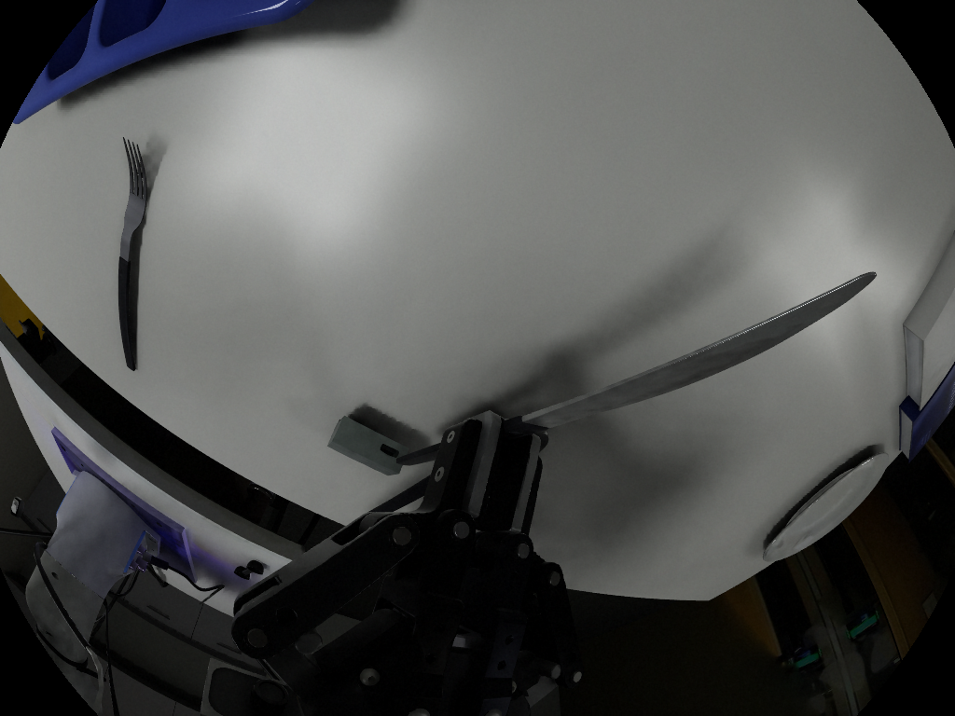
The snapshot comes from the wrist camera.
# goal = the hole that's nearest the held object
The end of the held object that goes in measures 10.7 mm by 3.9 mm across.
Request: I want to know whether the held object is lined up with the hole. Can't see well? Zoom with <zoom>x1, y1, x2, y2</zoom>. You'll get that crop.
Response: <zoom>350, 410, 450, 510</zoom>
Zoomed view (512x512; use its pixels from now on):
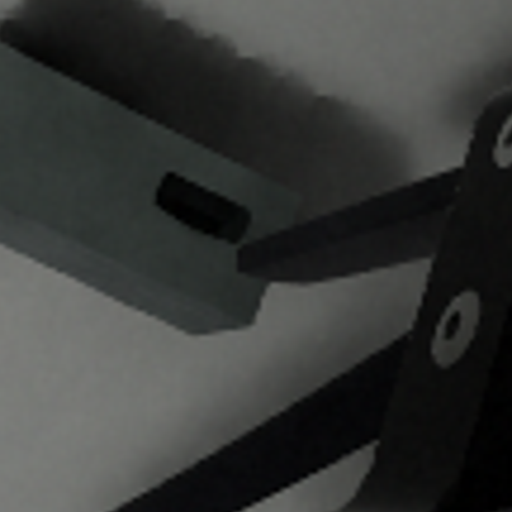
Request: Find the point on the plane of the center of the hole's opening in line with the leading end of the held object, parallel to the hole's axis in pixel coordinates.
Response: (246, 273)
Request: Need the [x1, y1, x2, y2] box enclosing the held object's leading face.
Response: [232, 246, 309, 285]
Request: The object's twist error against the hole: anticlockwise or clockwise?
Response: The twist error is anticlockwise.
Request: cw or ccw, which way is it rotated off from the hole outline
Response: ccw
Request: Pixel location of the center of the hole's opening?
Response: (202, 209)
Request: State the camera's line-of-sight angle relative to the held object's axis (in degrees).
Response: 24.0°
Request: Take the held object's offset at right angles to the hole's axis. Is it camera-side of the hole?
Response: No.
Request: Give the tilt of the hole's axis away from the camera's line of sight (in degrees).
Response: 17.7°
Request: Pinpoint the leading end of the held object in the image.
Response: (270, 267)
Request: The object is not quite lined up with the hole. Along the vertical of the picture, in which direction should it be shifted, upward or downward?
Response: Upward
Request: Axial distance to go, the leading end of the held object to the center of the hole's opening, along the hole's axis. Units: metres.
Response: 0.009 m
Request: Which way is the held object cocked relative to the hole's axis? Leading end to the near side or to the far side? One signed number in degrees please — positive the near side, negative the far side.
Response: 4.9
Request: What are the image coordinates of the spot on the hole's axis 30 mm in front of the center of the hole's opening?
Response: (282, 178)
